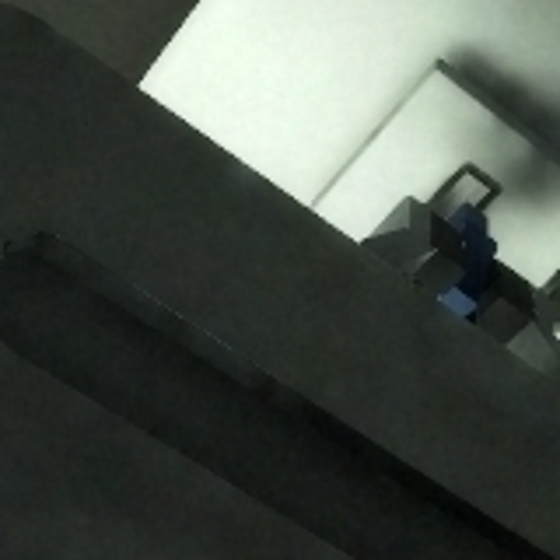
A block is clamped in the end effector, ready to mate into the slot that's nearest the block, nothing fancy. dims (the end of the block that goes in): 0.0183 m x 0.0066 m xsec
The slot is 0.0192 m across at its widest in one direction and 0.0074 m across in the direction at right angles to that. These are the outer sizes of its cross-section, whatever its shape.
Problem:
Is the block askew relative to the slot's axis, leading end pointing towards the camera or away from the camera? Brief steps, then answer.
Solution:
If it were straight, the block would be seen about 30° from end-on
It's seen about 34° from end-on
Its back end leans 34 - 30 = 4° away from the camera, so its leading end points towards the camera
Final answer: towards
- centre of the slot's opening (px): (453,208)
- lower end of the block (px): (451,234)
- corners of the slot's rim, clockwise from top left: (467,171), (491,190), (439,244), (415,226)
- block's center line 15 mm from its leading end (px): (448,273)
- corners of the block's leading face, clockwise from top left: (414,250), (466,200), (488,217), (436,266)
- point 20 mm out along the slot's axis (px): (451,253)
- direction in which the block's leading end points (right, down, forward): [0.07, -0.43, 0.90]
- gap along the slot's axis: 8.2 mm
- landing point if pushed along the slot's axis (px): (451,216)
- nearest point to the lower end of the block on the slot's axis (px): (452,226)
